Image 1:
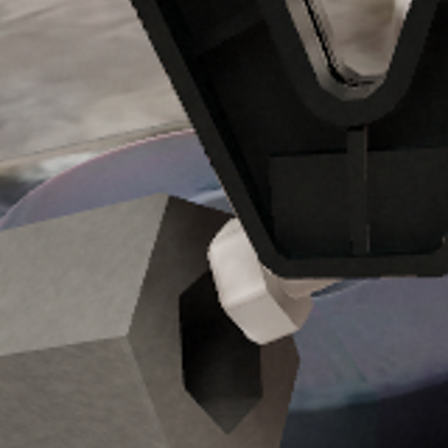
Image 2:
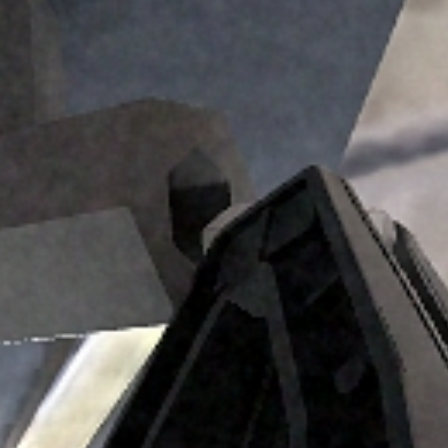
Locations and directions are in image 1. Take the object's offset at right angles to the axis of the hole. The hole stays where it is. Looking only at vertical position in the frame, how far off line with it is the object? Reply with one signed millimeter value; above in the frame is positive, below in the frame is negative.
+4.6 mm

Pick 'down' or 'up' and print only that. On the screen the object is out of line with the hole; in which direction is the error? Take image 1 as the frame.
up

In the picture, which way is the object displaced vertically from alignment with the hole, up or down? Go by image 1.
Up

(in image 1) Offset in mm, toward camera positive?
2.8 mm

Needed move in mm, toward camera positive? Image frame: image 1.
-2.8 mm

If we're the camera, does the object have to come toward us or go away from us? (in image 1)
away from us

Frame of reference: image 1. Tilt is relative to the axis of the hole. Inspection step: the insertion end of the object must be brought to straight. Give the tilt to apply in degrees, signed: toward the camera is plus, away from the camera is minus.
-8°

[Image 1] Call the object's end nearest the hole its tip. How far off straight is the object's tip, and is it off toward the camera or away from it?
8°, toward the camera

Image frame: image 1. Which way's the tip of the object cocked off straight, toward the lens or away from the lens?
Toward

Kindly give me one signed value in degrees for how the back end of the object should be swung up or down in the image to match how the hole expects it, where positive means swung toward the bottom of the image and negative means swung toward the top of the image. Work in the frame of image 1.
+12°

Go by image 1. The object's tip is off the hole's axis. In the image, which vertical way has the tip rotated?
Down
